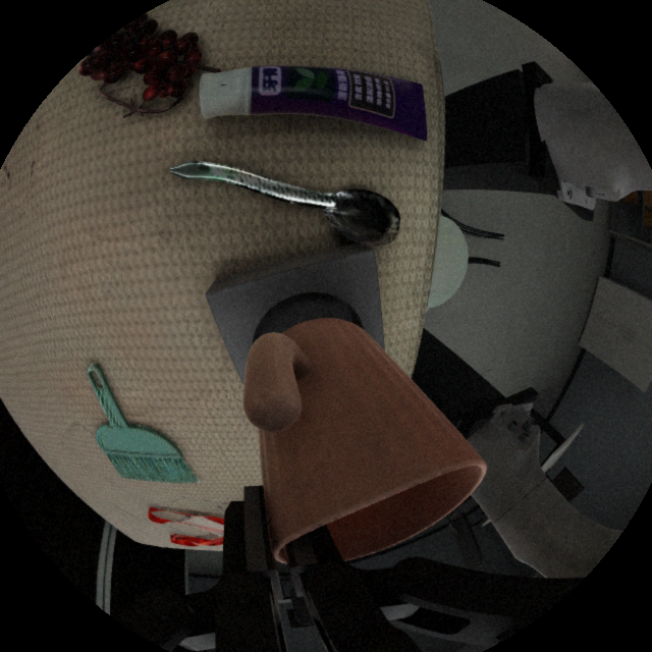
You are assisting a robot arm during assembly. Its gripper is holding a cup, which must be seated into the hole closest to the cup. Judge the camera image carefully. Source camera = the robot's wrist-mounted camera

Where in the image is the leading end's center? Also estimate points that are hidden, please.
[319, 374]
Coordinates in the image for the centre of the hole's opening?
[310, 348]
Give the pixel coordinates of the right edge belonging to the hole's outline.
[363, 328]
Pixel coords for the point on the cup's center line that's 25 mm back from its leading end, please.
[331, 401]
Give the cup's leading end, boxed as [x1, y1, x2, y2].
[257, 317, 376, 417]
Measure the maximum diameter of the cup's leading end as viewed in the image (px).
123
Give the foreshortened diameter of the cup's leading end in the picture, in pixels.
96
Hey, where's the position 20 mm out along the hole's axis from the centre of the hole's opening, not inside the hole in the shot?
[316, 364]
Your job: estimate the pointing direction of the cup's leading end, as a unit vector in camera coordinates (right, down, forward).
[-0.26, -0.42, 0.87]
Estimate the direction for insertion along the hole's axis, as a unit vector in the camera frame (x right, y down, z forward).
[-0.24, -0.42, 0.88]
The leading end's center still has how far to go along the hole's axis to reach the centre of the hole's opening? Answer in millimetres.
23.8 mm
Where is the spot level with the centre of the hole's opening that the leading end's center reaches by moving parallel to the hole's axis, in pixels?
[312, 353]
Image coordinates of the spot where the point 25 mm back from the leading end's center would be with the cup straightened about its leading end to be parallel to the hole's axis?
[330, 401]
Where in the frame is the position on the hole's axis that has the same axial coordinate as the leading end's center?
[318, 368]
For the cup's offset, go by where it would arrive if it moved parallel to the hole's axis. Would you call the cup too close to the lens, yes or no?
No
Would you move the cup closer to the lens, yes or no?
Yes
